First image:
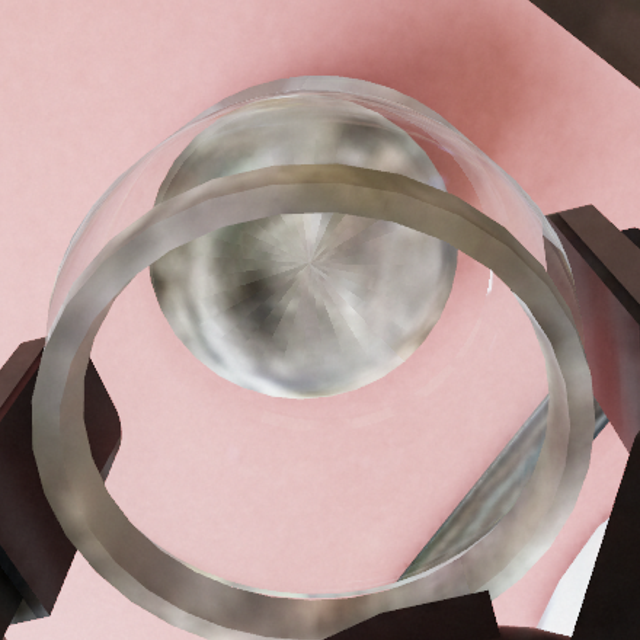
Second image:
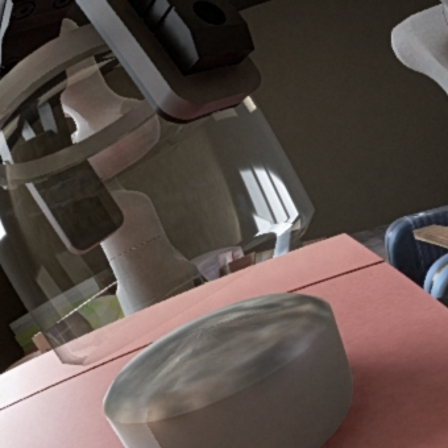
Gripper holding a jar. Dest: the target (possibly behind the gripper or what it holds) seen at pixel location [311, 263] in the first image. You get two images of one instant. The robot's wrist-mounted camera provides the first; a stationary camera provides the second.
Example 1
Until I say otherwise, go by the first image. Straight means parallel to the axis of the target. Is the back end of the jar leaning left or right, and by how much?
Left, 5.3°
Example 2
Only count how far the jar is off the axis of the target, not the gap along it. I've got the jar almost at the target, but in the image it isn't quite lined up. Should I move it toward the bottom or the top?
bottom
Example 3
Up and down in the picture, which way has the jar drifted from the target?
Up
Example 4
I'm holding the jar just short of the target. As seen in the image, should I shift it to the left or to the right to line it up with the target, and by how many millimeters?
To the left, 1.8 mm
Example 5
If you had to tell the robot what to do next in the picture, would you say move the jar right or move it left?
I'd say move it left.
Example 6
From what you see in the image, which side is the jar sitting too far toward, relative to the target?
The right
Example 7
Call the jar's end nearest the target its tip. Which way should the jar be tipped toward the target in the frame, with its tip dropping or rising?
dropping
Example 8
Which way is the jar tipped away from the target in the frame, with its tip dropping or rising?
rising
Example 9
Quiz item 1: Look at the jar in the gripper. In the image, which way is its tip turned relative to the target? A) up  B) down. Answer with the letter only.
A
